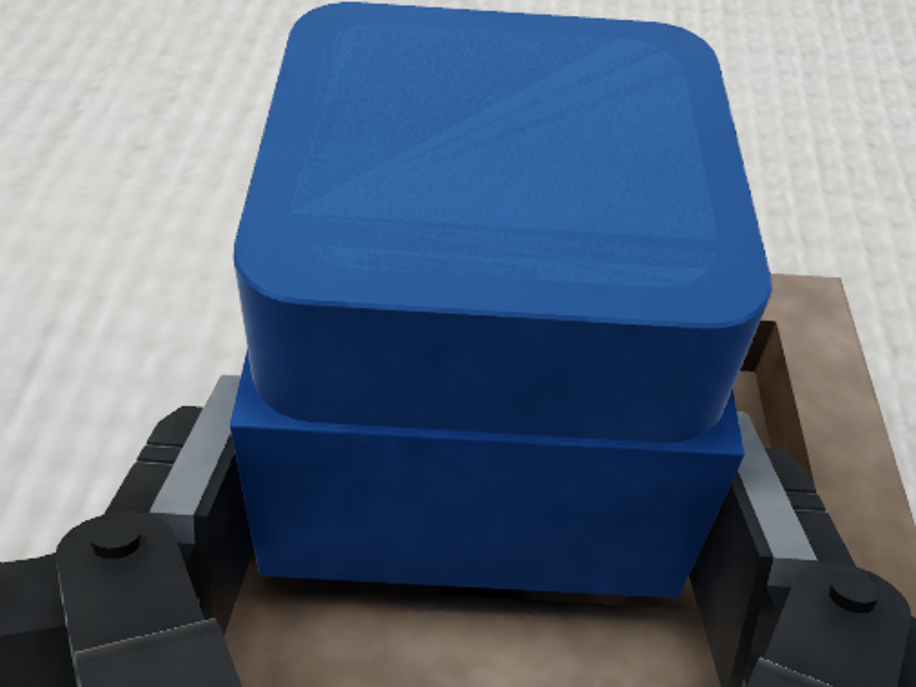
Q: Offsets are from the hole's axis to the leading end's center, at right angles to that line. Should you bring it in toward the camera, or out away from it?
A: Out away from it
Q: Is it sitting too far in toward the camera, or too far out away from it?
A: Too far in toward the camera
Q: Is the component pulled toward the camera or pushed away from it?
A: pulled
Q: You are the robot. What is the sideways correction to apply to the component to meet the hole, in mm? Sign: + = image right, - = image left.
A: +27 mm
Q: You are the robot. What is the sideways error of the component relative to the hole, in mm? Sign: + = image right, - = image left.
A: -27 mm
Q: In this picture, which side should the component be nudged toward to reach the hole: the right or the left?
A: It should be nudged toward the right.
